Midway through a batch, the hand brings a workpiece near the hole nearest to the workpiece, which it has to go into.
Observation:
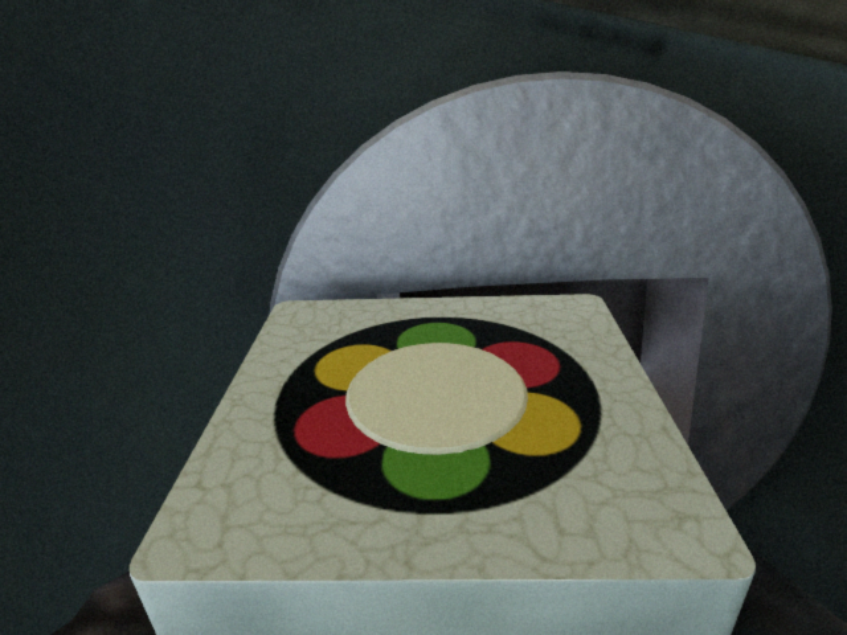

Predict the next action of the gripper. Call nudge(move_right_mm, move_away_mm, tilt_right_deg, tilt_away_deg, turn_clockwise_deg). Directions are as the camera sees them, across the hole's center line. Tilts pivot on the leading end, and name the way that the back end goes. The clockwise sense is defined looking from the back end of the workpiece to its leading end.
nudge(13.0, 4.1, -1, -7, -3)

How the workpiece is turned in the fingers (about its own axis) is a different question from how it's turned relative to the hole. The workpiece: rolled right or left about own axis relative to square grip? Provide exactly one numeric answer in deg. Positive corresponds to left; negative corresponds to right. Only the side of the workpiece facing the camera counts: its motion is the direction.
-1

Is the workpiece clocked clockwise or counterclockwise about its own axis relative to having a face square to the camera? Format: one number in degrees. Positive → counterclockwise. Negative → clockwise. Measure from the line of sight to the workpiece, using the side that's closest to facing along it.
1

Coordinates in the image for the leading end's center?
[438, 372]

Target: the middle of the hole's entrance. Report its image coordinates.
[538, 372]

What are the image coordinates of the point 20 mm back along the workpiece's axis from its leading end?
[439, 490]

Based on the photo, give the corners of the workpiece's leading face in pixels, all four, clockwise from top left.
[276, 300], [599, 293], [581, 435], [302, 439]

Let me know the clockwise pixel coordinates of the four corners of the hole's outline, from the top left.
[376, 291], [709, 274], [687, 447], [395, 455]

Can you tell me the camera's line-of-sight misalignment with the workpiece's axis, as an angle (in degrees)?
34°

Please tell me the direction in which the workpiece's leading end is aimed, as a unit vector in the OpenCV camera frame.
[0.02, -0.48, 0.88]

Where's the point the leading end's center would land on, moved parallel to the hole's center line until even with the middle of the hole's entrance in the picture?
[439, 355]

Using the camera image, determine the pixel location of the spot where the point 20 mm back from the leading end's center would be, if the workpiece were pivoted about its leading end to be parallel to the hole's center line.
[431, 472]
